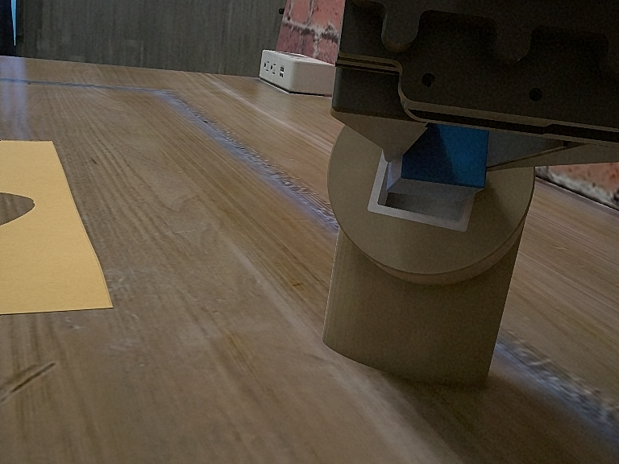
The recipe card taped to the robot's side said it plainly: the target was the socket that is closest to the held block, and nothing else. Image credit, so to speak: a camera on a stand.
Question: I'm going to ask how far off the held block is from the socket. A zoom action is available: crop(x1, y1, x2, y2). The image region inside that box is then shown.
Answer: crop(340, 60, 520, 240)
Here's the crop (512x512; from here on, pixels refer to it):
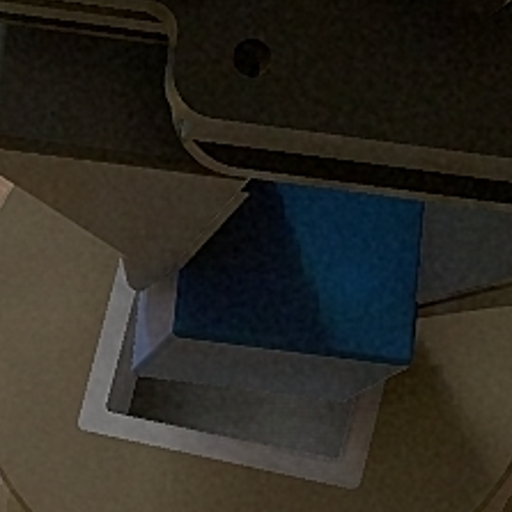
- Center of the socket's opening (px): (249,322)
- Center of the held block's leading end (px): (248,283)
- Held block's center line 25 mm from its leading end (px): (305,232)
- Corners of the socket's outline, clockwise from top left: (162,188), (396,231), (340,461), (104,410)
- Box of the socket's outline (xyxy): [104, 188, 396, 461]
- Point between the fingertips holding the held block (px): (253,248)
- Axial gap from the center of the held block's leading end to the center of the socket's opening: 4.6 mm
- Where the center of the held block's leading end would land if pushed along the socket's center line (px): (251,293)

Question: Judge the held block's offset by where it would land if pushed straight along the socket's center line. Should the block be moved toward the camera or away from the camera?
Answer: toward the camera

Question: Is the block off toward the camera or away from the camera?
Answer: away from the camera

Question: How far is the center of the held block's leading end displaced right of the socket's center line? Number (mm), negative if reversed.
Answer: 1.2

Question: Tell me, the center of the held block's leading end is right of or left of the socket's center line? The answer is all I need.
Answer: Right

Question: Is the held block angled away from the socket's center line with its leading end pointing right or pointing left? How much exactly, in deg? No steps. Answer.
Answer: Left, 16.0°

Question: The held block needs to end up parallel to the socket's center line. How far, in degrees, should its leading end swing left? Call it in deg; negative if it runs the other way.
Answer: -16.0

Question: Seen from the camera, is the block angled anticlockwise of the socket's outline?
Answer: Yes

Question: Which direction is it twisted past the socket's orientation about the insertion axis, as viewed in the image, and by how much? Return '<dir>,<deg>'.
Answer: counterclockwise,8.3

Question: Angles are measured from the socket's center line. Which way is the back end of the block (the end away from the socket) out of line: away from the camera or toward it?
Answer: Toward it

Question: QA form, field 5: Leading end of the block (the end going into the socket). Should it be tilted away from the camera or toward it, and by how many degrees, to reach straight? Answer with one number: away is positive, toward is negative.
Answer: -8.1°
